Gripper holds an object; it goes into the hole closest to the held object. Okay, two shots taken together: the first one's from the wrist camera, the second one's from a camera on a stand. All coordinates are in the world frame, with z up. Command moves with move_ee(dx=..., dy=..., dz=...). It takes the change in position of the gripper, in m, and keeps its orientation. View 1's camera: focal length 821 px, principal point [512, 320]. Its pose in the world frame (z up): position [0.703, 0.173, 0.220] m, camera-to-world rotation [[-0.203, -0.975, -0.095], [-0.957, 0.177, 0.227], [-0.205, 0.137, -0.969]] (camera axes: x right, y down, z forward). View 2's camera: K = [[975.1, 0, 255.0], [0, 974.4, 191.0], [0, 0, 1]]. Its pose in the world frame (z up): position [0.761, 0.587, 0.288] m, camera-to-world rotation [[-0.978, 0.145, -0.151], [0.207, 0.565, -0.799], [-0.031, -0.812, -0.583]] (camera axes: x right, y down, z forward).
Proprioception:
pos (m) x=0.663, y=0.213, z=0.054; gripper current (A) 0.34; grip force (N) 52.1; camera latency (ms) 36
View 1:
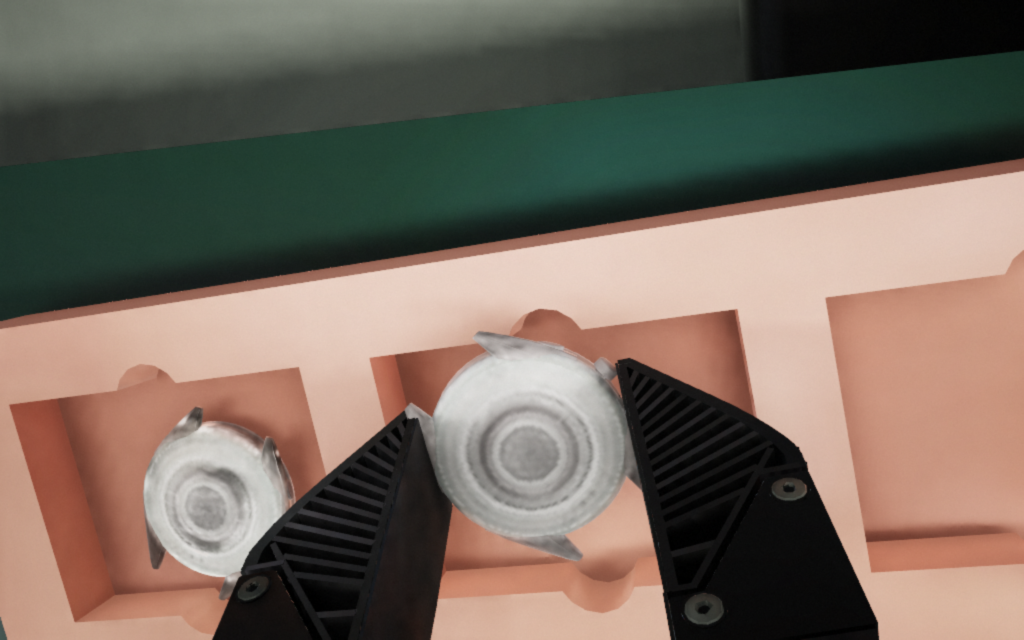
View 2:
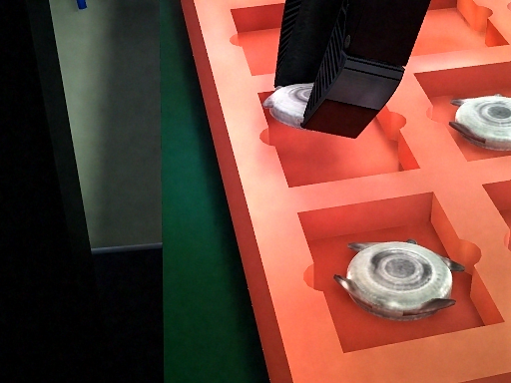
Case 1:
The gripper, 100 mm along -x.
move_ee(dx=-0.100, dy=0.000, dz=0.000)
